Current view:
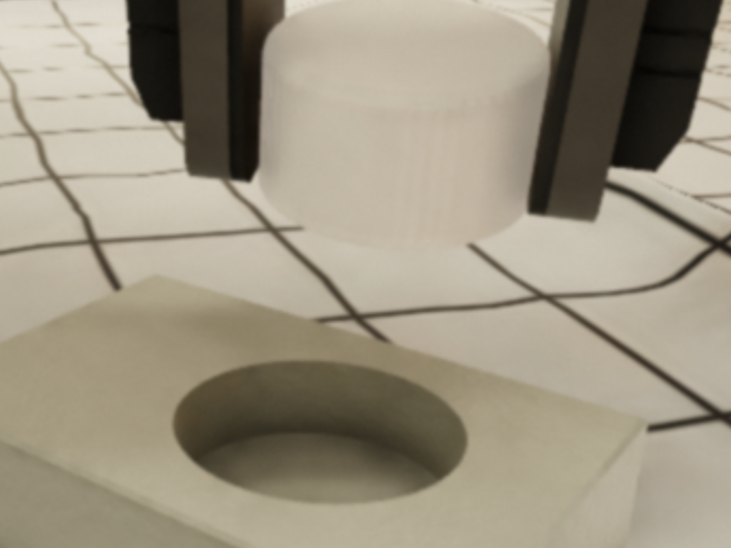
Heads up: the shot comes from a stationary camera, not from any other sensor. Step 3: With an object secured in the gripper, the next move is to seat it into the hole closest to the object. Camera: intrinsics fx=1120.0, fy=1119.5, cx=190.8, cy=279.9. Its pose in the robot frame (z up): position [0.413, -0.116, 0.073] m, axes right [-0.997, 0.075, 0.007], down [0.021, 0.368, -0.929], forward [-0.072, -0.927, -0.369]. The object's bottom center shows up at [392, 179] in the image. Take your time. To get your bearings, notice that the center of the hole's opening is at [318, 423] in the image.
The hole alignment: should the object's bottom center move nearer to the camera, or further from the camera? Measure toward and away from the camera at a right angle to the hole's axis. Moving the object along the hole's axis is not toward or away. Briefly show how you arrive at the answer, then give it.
Bottom at [392, 179], hole at [318, 423]
Gap along the axis ≈ 23.6 mm
Pushed straight in, it lands at [378, 362]
Its miss has a component of 66.0 px further from the camera
Scale that way ≈ 3.88 px/mm
Offset = 66.0 / 3.88 = 17.0 mm
=> nearer
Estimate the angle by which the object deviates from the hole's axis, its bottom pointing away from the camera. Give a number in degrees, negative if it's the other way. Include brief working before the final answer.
If it were straight, the object would be seen about 74° from end-on
It's seen about 62° from end-on
Its tail end leans 74 - 62 = 12° nearer to the camera, so its bottom points further from the camera
=> 12
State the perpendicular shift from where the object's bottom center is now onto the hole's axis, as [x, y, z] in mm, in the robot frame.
[10.3, 15.0, 0.0]
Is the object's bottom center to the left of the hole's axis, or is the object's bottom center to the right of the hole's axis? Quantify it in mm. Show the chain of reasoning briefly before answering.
Bottom at [392, 179], hole at [318, 423]
Gap along the axis ≈ 23.6 mm
Pushed straight in, it lands at [378, 362]
Its miss has a component of 56.2 px to the right
Scale that way ≈ 8.62 px/mm
Offset = 56.2 / 8.62 = 6.5 mm
=> right, 6.5 mm
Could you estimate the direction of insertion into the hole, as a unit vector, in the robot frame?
[0.00, 0.00, -1.00]
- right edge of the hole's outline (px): [467, 436]
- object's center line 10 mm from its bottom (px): [400, 99]
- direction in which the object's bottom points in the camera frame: [0.02, 0.83, 0.56]
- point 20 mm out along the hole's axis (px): [327, 254]
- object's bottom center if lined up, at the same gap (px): [329, 222]
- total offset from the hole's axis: 18.2 mm
